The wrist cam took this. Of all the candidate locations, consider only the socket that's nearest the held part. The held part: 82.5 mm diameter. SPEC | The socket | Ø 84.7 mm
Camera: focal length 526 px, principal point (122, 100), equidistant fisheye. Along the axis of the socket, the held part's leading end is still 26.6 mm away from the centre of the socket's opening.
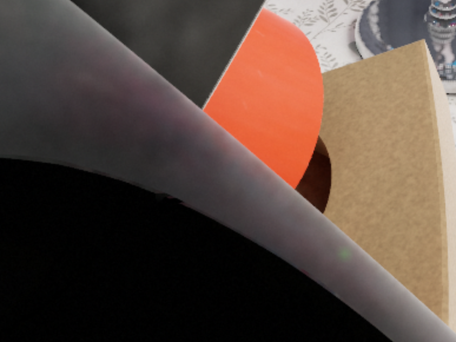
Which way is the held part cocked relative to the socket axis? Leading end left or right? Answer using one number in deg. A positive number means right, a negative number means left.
22
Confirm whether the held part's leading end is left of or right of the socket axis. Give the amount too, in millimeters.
Right, 19.0 mm
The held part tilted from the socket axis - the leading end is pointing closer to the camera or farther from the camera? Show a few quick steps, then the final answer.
Leading end at (230, 125)
10 mm back along its center line: (208, 117)
If it were straight, that would be at (214, 106)
The difference has a component of 1.5 px closer to the camera
At about 1.63 px/mm, that's 1.5 / 1.63 = 0.9 mm
Its rear end leans asin(0.9 / 10) = 5° that way, so its leading end points farther from the camera
Answer: Farther
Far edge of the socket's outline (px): (188, 152)
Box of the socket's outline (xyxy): [139, 115, 331, 305]
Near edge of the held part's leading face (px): (298, 187)
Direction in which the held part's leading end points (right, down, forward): [0.83, 0.31, 0.46]
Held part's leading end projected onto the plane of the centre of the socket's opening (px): (266, 169)
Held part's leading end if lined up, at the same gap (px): (188, 161)
